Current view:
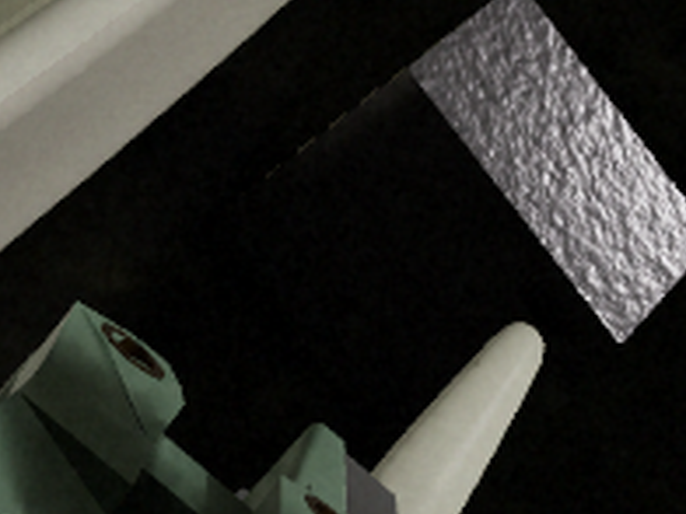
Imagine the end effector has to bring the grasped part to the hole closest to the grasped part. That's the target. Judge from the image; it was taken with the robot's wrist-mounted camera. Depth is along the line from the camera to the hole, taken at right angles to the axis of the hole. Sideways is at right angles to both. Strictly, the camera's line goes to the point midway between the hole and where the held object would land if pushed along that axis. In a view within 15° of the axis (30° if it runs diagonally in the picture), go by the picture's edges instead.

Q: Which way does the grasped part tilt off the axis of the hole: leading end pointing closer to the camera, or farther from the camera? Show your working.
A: If it were straight, the grasped part would be seen about 52° from end-on
It's seen about 44° from end-on
Its tail end leans 52 - 44 = 8° closer to the camera, so its leading end points farther from the camera
Final answer: farther

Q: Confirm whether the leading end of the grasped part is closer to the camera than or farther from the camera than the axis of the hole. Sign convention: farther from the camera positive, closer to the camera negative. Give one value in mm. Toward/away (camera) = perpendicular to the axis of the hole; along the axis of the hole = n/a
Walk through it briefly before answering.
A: Leading end at (532, 330), hole at (543, 307)
Gap along the axis ≈ 8.9 mm
Pushed straight in, it lands at (566, 295)
Its miss has a component of 24.7 px closer to the camera
Scale that way ≈ 4.39 px/mm
Offset = 24.7 / 4.39 = 5.6 mm
Final answer: -5.6

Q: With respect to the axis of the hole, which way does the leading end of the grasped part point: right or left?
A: left
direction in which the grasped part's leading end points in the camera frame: [0.48, -0.54, 0.69]
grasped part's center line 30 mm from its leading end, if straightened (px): (406, 462)
